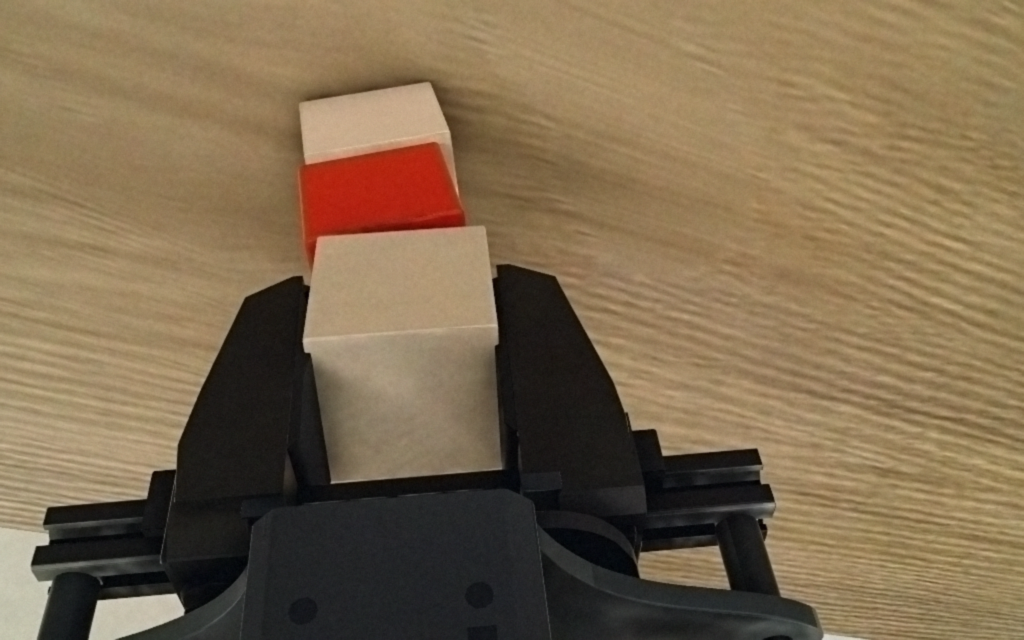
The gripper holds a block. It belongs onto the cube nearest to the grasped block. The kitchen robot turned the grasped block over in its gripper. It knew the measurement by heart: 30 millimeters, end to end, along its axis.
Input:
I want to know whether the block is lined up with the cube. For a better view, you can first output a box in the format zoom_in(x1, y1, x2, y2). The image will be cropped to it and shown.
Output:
zoom_in(200, 90, 550, 440)
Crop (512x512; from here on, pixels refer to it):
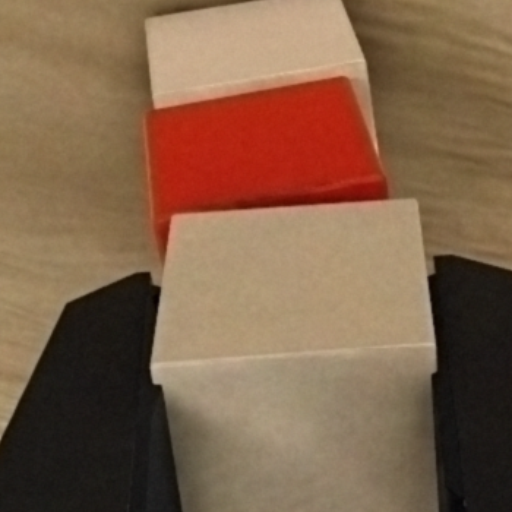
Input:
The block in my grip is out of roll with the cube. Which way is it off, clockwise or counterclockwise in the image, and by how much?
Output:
Clockwise, by 4°.
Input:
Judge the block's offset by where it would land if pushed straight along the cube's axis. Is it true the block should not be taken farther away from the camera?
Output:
No
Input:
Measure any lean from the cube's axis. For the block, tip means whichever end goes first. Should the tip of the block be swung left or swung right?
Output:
It should be swung left.
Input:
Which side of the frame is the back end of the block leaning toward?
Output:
Left
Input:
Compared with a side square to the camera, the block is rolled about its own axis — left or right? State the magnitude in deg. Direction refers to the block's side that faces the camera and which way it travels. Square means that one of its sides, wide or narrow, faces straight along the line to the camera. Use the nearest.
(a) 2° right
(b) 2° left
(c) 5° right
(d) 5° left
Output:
d
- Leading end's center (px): [305, 306]
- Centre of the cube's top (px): [287, 292]
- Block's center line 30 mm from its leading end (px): [306, 465]
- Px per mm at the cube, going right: 7.8
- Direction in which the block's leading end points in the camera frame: [-0.09, -0.58, 0.81]
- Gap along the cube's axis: 6.2 mm
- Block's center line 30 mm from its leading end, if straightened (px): [339, 461]
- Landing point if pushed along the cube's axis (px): [299, 279]
